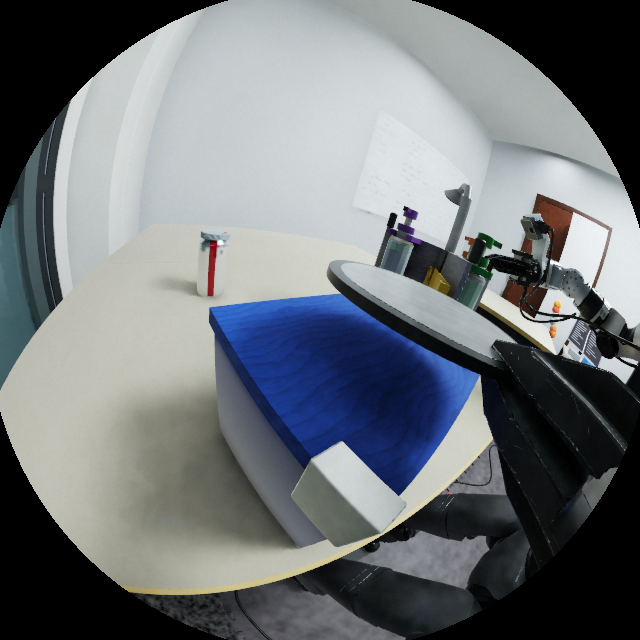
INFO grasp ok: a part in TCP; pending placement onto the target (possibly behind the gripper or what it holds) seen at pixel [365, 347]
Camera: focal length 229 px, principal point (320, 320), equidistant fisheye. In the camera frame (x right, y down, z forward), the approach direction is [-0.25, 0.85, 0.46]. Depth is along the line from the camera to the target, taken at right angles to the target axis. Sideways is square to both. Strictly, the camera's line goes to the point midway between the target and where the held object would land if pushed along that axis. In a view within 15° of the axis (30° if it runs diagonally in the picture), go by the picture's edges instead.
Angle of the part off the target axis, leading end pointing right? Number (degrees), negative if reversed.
-0.6
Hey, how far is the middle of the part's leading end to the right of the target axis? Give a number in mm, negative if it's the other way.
24.2
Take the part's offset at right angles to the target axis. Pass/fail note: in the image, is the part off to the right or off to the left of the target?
Off to the right
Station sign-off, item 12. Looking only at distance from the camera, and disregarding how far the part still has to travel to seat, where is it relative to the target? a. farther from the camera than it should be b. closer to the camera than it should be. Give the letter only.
b
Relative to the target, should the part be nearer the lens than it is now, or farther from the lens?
Farther
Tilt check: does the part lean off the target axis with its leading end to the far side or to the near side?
Near side
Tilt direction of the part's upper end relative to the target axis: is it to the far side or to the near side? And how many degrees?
4.5° to the far side
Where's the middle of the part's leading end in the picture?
(435, 311)
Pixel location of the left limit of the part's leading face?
(336, 266)
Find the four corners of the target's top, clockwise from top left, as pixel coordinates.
(208, 306), (359, 291), (481, 373), (373, 524)
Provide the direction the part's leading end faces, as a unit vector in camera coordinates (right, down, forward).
[-0.29, 0.87, 0.40]
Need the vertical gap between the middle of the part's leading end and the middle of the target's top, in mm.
34.3
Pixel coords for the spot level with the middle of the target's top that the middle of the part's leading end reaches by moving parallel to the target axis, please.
(405, 369)
